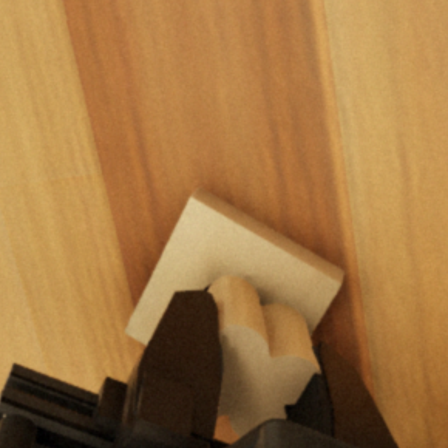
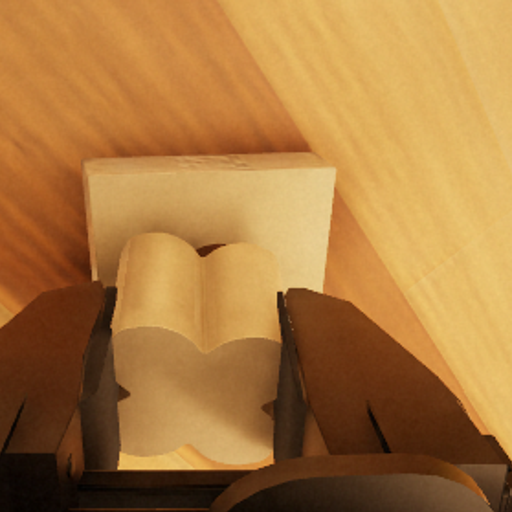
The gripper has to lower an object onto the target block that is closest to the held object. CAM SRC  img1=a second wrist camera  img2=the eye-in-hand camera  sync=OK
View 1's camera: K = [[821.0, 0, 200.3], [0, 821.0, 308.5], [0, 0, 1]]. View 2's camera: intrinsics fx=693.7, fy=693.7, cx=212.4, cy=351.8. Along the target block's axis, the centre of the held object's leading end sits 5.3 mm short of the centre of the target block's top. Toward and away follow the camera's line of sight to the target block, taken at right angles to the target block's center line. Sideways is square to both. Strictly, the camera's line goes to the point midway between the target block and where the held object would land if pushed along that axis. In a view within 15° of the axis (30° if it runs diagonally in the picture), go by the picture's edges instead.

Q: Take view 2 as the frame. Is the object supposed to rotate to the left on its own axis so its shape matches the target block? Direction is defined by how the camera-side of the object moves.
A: Yes
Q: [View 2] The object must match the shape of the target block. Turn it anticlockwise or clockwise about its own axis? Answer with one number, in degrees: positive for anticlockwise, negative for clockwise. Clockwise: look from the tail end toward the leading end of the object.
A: 7
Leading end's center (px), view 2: [195, 300]
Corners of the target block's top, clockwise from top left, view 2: [87, 177], [339, 158], [314, 370], [105, 402]
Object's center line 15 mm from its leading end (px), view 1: [245, 361]
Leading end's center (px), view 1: [241, 332]
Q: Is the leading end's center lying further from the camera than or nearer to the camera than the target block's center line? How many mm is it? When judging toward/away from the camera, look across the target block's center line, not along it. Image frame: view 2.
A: 3.1 mm nearer
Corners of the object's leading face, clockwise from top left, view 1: [223, 266], [313, 319], [257, 392], [169, 344]
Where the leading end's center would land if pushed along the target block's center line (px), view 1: [245, 323]
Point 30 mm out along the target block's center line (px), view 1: [200, 364]
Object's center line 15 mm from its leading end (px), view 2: [195, 353]
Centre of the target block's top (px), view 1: [227, 310]
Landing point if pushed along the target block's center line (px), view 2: [187, 286]
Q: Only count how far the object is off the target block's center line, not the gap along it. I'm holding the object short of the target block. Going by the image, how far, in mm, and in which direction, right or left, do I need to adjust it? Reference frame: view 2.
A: 4.4 mm, right
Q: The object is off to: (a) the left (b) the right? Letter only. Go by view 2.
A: a
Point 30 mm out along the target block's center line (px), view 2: [273, 379]
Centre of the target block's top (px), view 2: [216, 287]
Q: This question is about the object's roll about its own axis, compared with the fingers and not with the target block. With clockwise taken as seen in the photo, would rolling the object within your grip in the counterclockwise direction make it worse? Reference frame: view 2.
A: No
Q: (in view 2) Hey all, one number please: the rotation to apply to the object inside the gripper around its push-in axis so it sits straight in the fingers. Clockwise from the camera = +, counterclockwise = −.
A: -7°
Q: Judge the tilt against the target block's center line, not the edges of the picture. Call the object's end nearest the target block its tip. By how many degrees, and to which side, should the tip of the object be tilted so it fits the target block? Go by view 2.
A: 15° to the left
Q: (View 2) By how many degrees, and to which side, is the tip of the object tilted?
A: 15° to the right
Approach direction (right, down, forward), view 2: [-0.27, -0.53, 0.80]
